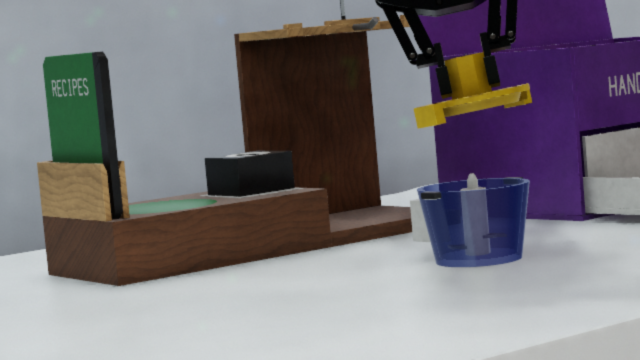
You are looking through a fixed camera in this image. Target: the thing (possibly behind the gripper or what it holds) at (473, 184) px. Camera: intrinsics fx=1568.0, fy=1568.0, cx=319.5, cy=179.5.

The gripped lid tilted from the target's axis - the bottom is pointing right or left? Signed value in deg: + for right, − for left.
+7
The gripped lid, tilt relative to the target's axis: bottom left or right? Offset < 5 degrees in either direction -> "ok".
Right
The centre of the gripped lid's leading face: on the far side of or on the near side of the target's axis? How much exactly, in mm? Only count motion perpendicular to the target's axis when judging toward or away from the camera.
Unclear from this view: somewhere between 1.0 mm to the near side and 24.0 mm to the far side. A closer look or another angle would help.
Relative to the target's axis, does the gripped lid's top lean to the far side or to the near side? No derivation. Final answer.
Far side
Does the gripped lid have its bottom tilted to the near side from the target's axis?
Yes
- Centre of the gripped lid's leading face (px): (476, 115)
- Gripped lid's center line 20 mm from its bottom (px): (469, 82)
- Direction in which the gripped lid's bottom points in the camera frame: [0.21, 0.98, 0.04]
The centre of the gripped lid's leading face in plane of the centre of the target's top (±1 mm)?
No
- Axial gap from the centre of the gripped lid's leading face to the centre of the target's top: 41.1 mm
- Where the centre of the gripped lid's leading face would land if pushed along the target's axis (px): (481, 183)
